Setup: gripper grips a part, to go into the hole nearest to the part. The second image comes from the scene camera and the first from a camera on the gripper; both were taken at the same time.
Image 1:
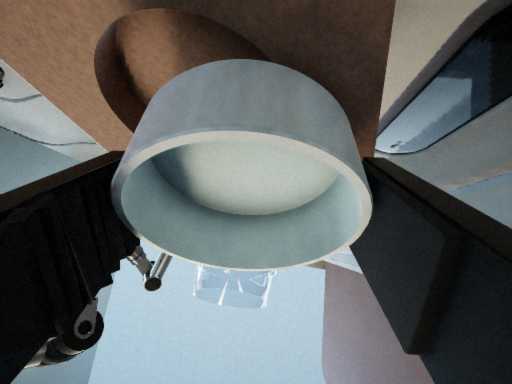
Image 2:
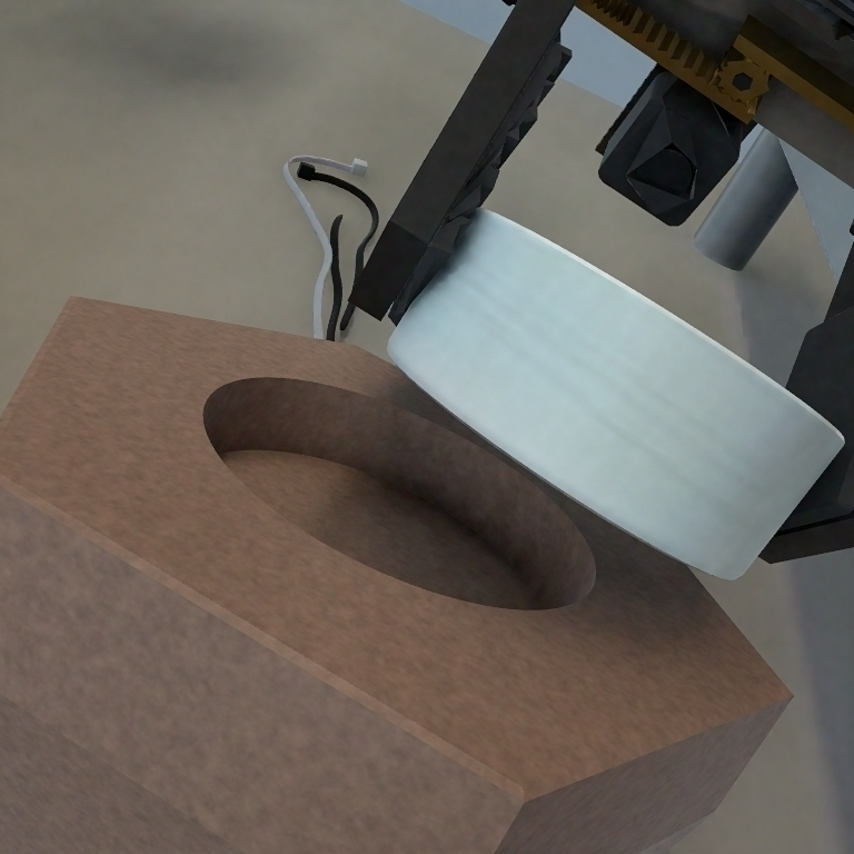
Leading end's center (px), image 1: (247, 156)
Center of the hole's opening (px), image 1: (198, 115)
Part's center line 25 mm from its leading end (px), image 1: (242, 219)
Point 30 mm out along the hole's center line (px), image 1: (171, 183)
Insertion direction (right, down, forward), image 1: [0.17, -0.86, 0.48]
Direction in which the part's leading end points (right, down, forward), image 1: [0.04, -0.79, 0.61]
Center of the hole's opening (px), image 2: (406, 478)
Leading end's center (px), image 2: (556, 459)
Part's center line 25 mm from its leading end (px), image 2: (641, 332)
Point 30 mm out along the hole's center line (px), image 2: (480, 321)
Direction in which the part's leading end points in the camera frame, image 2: [-0.53, 0.83, 0.16]
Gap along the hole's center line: 14.5 mm
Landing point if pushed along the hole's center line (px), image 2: (518, 531)
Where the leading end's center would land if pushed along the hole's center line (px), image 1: (254, 125)
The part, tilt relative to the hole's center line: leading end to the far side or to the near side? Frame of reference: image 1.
Far side
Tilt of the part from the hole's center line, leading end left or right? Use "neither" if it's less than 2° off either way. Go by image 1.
Left
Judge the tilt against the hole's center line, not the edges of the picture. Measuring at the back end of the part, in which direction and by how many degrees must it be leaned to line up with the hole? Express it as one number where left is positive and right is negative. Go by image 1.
+5°
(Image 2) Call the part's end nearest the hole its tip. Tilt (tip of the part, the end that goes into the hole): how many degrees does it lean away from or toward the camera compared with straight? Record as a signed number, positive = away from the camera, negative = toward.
-9°
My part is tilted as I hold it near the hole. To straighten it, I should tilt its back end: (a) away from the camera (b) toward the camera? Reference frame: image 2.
b
